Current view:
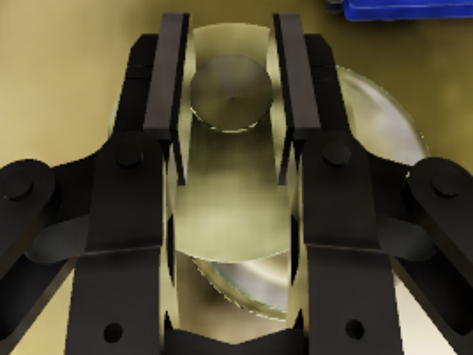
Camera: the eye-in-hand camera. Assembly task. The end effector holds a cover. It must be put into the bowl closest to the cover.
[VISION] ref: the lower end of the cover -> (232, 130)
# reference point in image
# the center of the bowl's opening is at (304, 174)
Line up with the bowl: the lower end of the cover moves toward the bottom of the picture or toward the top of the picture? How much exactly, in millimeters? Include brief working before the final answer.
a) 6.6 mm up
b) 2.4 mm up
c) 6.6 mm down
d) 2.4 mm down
Bottom at (232, 130), bowl at (304, 174)
Gap along the axis ≈ 29.4 mm
Pushed straight in, it lands at (234, 157)
Its miss has a component of 18.1 px toward the top of the picture
Scale that way ≈ 2.76 px/mm
Offset = 18.1 / 2.76 = 6.6 mm
=> c
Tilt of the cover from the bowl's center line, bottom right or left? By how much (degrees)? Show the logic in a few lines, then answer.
Bottom at (232, 130)
20 mm back along its center line: (231, 104)
If it were straight, that would be at (230, 106)
The difference has a component of 0.9 px right
At about 3.82 px/mm, that's 0.9 / 3.82 = 0.2 mm
Its tail end leans asin(0.2 / 20) = 1° that way, so its bottom points left
=> Left, 1°
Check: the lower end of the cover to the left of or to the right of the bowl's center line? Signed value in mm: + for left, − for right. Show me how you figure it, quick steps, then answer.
Bottom at (232, 130), bowl at (304, 174)
Gap along the axis ≈ 29.4 mm
Pushed straight in, it lands at (234, 157)
Its miss has a component of 69.6 px left
Scale that way ≈ 2.82 px/mm
Offset = 69.6 / 2.82 = 24.7 mm
=> +24.7
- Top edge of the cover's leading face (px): (232, 25)
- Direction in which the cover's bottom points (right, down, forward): [0.00, 0.41, 0.91]
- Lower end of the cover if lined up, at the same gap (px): (316, 151)
